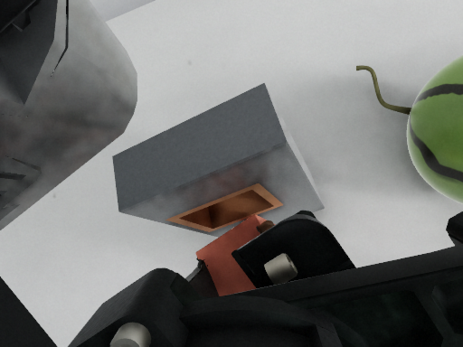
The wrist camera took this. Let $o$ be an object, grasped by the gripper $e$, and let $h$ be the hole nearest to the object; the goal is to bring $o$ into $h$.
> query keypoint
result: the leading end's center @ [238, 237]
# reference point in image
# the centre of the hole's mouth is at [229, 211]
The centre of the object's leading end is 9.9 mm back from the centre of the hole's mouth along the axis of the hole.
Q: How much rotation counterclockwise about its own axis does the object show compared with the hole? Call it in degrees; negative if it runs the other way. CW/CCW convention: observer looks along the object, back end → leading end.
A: 2
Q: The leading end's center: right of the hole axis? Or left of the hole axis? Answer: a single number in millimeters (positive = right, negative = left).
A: 0.7
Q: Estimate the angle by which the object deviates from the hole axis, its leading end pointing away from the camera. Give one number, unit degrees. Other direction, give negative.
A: 5
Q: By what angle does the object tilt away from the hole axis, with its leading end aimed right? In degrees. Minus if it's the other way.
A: -12
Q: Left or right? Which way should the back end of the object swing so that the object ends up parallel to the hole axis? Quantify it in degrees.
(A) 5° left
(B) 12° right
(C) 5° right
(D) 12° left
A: D
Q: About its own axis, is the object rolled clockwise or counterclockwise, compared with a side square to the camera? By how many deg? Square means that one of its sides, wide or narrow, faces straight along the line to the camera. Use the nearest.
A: Counterclockwise, 17°
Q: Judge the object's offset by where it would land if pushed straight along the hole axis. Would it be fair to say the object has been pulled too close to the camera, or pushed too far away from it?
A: pushed
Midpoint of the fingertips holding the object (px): [244, 255]
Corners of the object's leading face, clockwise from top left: [194, 252], [254, 213], [275, 223], [225, 255]
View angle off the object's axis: 74°
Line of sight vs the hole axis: 74°
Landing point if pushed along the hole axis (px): [233, 218]
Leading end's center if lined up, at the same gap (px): [235, 231]
